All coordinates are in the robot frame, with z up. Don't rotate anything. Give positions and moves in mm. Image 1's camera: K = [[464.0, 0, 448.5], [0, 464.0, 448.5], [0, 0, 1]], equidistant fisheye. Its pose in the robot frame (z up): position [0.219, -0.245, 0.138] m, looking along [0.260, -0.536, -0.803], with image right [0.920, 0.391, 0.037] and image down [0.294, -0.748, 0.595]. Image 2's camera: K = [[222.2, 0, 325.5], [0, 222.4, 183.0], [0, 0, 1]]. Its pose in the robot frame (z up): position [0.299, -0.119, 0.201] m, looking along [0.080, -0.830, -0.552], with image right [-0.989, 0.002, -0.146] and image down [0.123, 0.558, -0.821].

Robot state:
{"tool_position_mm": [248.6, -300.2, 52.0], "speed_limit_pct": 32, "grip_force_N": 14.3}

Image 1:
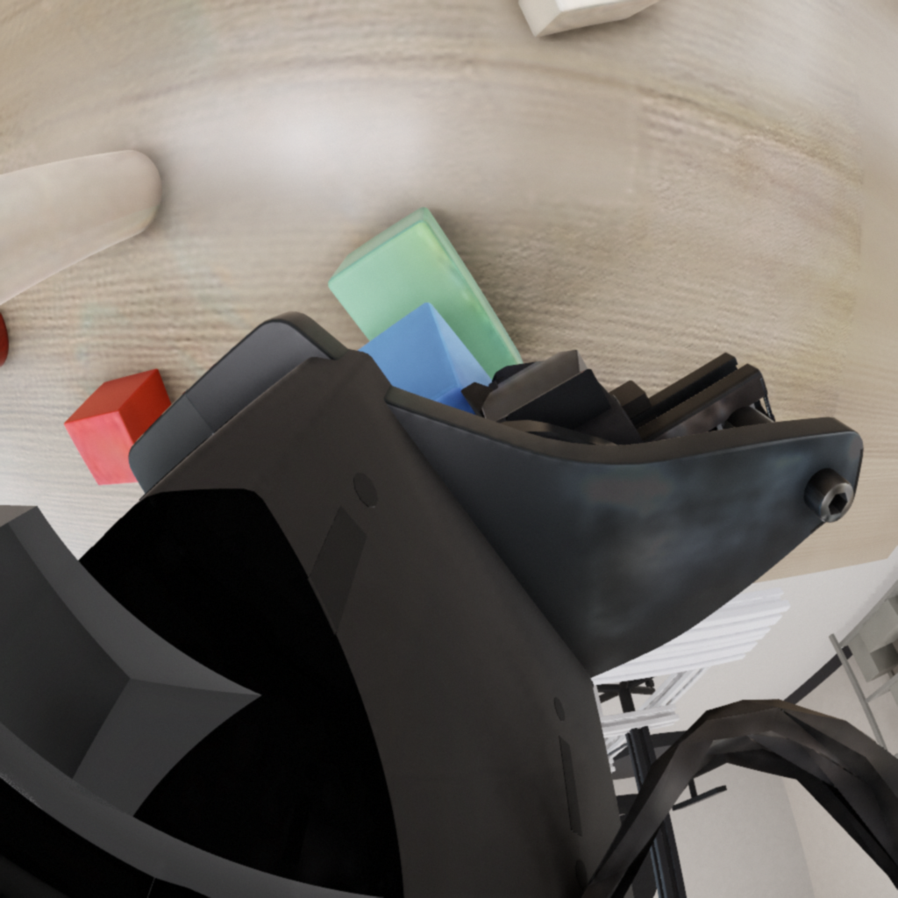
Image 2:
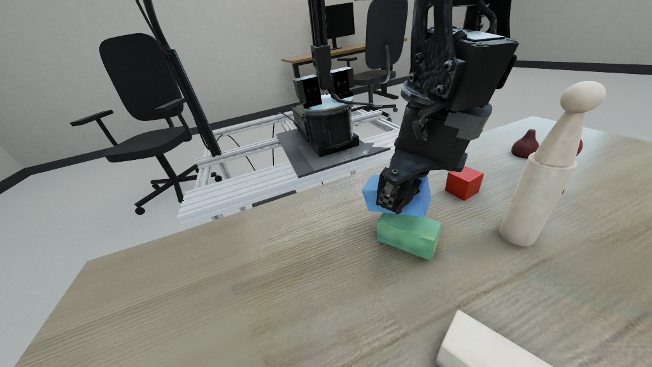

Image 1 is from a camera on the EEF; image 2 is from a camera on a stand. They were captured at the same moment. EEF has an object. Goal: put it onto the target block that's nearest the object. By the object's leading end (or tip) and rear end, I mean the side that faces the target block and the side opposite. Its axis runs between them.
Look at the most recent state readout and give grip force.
14.3 N
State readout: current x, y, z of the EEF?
[248.6, -300.2, 52.0]
